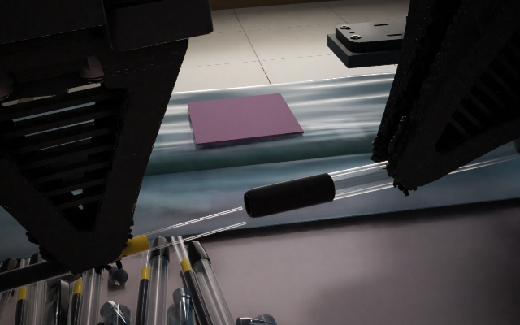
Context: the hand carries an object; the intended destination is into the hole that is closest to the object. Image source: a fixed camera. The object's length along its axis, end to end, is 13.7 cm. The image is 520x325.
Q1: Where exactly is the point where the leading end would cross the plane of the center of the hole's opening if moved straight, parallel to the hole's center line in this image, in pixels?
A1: (250, 213)
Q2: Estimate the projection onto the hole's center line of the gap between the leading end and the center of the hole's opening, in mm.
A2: 2.4 mm
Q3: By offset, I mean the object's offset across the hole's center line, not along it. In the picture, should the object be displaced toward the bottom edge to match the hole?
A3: No
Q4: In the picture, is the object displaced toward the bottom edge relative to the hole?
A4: Yes
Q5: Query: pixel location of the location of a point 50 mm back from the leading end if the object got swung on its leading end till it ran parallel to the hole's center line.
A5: (84, 259)
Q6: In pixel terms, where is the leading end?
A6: (243, 215)
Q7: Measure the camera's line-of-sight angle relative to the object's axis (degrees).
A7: 76.8 degrees
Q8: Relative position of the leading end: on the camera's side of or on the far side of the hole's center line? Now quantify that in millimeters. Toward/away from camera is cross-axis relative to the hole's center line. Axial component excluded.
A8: Camera's side, 0.5 mm
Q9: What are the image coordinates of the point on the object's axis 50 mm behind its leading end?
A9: (84, 259)
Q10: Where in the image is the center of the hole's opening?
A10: (248, 204)
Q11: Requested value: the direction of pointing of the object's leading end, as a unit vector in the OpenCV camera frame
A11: [0.93, -0.24, 0.27]
